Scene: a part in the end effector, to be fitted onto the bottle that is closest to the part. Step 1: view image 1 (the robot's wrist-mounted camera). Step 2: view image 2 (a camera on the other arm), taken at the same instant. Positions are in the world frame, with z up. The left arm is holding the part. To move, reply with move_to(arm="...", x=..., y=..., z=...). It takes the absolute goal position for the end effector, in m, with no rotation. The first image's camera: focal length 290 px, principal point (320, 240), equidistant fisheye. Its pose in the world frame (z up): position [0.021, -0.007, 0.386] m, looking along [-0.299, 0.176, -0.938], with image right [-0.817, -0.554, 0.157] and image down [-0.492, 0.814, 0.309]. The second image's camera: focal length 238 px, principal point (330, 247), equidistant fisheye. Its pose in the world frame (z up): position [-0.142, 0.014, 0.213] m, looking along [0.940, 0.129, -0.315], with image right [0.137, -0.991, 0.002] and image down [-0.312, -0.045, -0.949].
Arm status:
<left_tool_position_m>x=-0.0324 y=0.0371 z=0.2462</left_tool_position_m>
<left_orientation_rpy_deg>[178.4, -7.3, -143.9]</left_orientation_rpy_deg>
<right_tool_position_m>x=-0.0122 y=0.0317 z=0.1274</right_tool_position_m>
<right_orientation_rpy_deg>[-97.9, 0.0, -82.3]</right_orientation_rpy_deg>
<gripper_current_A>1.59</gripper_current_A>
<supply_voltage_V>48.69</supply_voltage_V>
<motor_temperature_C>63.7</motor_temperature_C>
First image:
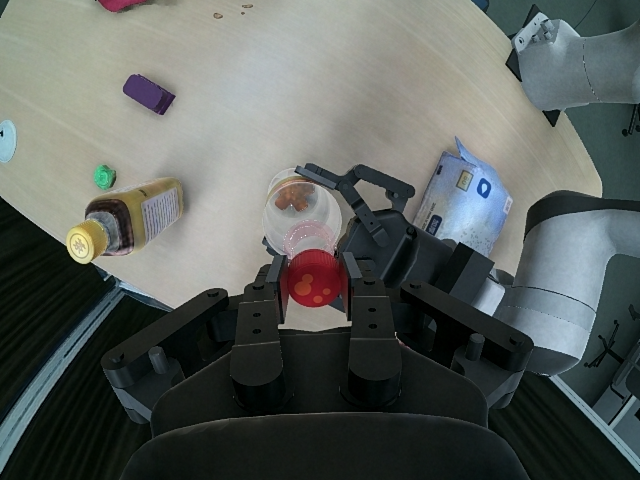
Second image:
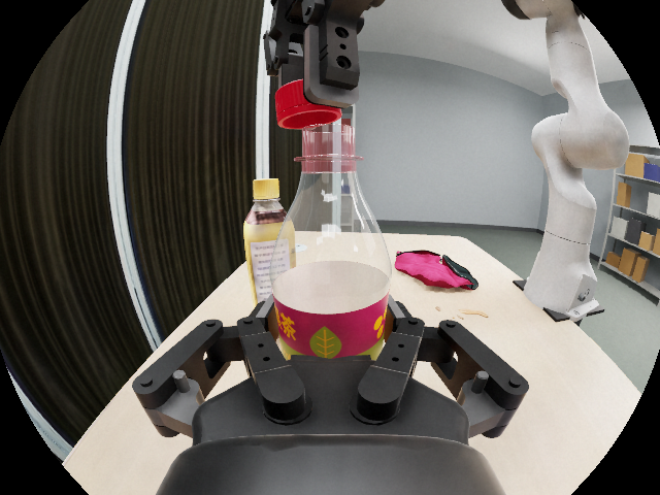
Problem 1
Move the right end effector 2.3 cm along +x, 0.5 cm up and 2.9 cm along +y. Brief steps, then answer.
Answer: Now at x=-0.0122 y=0.0317 z=0.1274
Move by x=0.0230 y=0.0290 z=0.0050
x: -0.0122 + 0.0230 = 0.0108
y: 0.0317 + 0.0290 = 0.0607
z: 0.1274 + 0.0050 = 0.1324
=> move_to(arm="right", x=0.0108, y=0.0607, z=0.1324)
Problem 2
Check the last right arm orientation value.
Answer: [-97.9, 0.0, -82.3]
